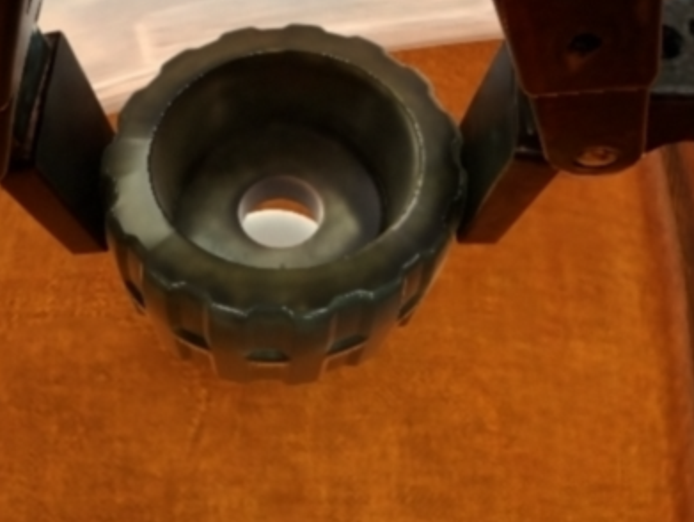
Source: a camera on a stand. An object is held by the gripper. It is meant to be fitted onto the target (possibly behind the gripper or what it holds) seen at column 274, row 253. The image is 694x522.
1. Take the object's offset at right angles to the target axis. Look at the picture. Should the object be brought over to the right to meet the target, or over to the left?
left

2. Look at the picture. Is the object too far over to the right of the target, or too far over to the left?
right

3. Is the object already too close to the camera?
Yes
